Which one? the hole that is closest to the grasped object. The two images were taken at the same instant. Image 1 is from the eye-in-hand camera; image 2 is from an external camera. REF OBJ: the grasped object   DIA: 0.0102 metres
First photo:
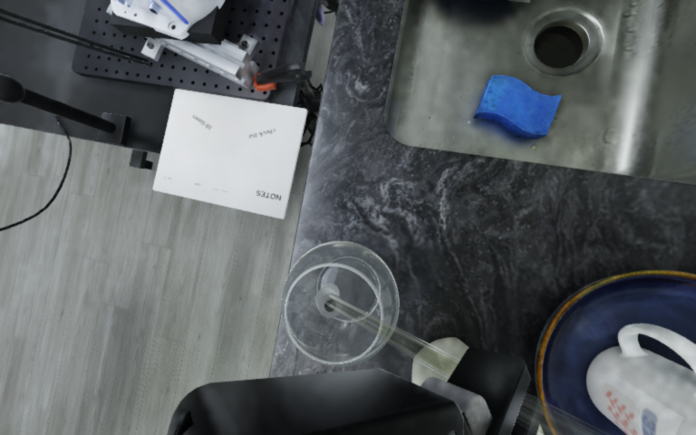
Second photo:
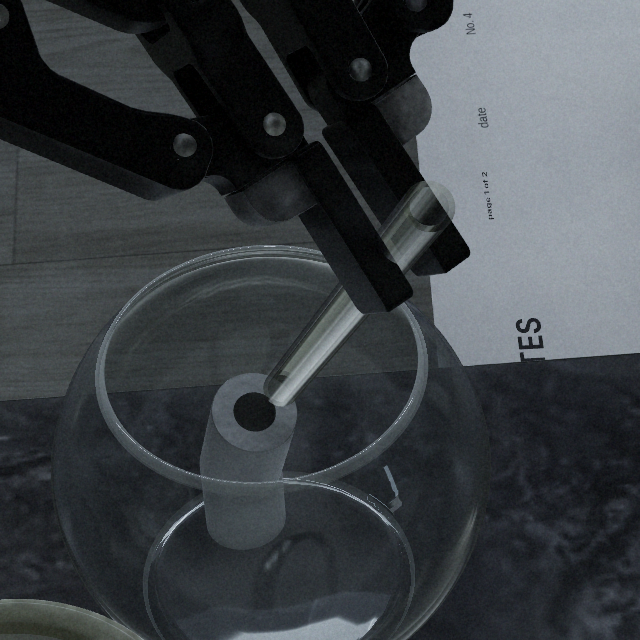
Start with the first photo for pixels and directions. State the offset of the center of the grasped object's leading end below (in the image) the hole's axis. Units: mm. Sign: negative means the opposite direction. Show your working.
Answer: Leading end at (329, 300), hole at (330, 305)
Gap along the axis ≈ 8.9 mm
Pushed straight in, it lands at (328, 298)
Its miss has a component of 7.3 px up in the image
Scale that way ≈ 1.02 px/mm
Offset = 7.3 / 1.02 = 7.2 mm
Answer: -7.2
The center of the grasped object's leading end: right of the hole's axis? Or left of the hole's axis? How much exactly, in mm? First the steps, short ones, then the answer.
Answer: Leading end at (329, 300), hole at (330, 305)
Gap along the axis ≈ 8.9 mm
Pushed straight in, it lands at (328, 298)
Its miss has a component of 2.0 px left
Scale that way ≈ 0.98 px/mm
Offset = 2.0 / 0.98 = 2.0 mm
Answer: Left, 2.0 mm
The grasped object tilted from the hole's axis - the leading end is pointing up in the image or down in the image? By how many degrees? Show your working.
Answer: Leading end at (329, 300)
50 mm back along its center line: (352, 312)
If it were straight, that would be at (337, 312)
The difference has a component of 2.0 px down in the image
At about 1.3 px/mm, that's 2.0 / 1.3 = 1.5 mm
Its back end leans asin(1.5 / 50) = 2° that way, so its leading end points up in the image
Answer: Up, 2°
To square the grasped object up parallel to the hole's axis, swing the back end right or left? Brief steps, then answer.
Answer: Leading end at (329, 300)
50 mm back along its center line: (352, 312)
If it were straight, that would be at (337, 312)
The difference has a component of 15.0 px right
At about 1.23 px/mm, that's 15.0 / 1.23 = 12.2 mm
Its back end leans asin(12.2 / 50) = 14° that way, so its leading end points left
Answer: Left
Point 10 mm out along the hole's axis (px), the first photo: (331, 307)
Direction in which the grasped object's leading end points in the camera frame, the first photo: [-0.43, 0.09, 0.90]
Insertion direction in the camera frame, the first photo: [-0.20, 0.13, 0.97]
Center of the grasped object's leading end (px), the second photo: (281, 388)
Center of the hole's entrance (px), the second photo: (254, 411)
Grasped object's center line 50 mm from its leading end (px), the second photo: (307, 356)
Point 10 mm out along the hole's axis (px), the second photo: (258, 397)
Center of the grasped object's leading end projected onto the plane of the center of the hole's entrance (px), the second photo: (277, 401)
